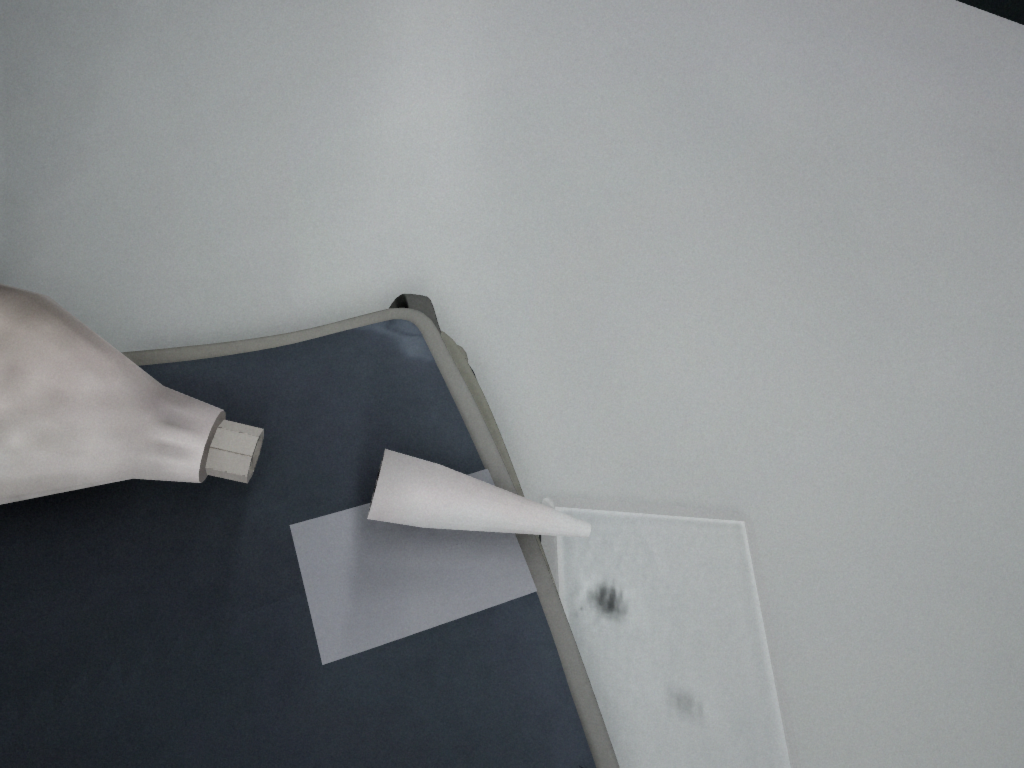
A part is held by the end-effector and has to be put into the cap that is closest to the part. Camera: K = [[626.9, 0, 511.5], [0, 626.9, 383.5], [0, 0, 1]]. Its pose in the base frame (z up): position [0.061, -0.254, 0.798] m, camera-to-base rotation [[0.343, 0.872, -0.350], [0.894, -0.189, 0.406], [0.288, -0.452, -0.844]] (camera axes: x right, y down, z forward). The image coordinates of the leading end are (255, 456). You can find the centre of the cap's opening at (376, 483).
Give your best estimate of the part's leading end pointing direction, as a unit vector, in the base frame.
[0.47, 0.88, -0.04]

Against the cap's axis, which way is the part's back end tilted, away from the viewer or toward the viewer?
Toward

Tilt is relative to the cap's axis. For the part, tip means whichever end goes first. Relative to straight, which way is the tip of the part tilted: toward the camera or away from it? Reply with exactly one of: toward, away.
away

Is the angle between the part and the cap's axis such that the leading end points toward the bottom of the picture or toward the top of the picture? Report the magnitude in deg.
Down, 0.4°
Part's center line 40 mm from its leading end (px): (49, 409)
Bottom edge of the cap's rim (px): (368, 513)
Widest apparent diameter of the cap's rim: 61 px
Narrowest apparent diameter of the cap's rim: 2 px
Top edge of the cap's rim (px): (383, 453)
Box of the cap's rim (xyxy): [368, 454, 383, 513]
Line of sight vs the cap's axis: 88.6°
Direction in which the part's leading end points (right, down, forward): [0.94, 0.26, 0.23]
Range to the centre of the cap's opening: 14.4 cm

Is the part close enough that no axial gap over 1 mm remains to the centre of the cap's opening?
No
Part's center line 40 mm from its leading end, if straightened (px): (52, 411)
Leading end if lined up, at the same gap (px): (255, 456)
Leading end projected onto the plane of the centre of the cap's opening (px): (376, 482)
